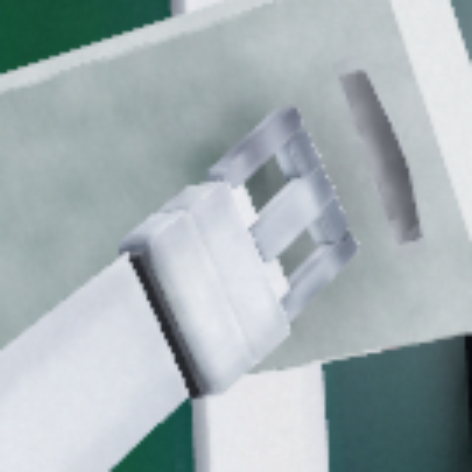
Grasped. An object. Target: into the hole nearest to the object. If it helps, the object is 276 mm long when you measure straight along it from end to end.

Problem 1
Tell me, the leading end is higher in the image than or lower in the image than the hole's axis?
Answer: Lower

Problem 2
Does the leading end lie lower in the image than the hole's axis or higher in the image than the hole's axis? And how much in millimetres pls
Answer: Lower, 2.2 mm

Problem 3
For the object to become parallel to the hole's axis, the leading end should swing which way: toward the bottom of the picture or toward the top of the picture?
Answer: Down

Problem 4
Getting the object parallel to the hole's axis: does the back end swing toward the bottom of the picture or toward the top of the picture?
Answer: Up

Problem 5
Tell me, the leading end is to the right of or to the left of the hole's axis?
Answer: Left

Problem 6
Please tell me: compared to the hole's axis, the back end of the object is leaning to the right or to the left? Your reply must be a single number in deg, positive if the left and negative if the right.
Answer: 8.9
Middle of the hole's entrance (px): (385, 157)
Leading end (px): (326, 178)
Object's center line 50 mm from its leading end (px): (86, 383)
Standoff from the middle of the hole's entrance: 4.6 mm
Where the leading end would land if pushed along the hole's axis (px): (339, 165)
